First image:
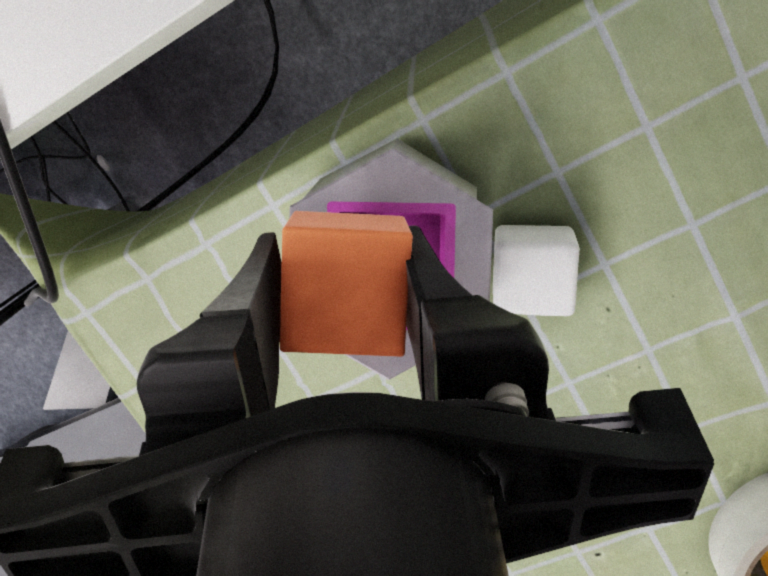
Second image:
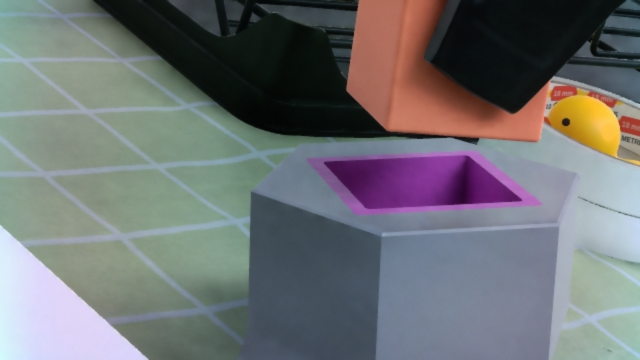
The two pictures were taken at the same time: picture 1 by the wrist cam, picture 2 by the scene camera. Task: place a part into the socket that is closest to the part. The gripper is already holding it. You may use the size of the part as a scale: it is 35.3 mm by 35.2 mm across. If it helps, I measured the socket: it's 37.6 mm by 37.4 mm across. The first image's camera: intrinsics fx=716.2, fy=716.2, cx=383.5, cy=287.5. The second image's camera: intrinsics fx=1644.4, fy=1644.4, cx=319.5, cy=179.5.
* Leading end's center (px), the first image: (347, 267)
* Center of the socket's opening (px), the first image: (390, 266)
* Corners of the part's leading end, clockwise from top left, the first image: (293, 210), (405, 215), (398, 322), (290, 318)
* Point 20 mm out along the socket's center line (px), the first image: (394, 272)
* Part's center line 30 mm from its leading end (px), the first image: (346, 289)
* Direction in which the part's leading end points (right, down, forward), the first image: [-0.04, -0.23, 0.97]
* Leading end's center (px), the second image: (439, 117)
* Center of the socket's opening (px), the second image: (420, 180)
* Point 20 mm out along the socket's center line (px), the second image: (424, 98)
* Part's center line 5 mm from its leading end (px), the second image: (443, 95)
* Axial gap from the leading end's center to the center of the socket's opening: 19.4 mm
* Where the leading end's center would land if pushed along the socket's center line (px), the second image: (434, 200)
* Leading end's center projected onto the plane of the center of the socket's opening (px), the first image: (347, 261)
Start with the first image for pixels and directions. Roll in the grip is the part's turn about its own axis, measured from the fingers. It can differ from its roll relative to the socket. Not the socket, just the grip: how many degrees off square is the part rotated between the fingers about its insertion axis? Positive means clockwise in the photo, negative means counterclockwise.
7°
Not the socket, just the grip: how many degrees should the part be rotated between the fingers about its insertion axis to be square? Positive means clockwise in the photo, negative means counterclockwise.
-7°
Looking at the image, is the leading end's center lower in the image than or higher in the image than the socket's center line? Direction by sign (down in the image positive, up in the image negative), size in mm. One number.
-1.7
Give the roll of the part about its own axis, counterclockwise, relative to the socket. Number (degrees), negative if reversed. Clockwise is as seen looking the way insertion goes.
-2
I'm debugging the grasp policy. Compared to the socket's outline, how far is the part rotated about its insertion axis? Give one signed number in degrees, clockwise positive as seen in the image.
2°
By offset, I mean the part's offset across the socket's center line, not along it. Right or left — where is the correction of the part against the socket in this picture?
Right
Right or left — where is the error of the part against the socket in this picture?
Left
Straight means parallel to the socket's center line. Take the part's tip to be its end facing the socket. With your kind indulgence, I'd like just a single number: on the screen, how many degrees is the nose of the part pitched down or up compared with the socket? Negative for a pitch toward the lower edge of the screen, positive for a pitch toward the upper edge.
+6°
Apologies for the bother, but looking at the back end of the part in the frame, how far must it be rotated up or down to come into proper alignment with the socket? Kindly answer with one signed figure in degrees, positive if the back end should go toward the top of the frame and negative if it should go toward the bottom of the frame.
+6°
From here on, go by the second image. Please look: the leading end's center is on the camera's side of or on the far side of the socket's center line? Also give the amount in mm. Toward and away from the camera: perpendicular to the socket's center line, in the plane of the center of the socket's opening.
Camera's side, 14.6 mm
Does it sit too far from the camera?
No.
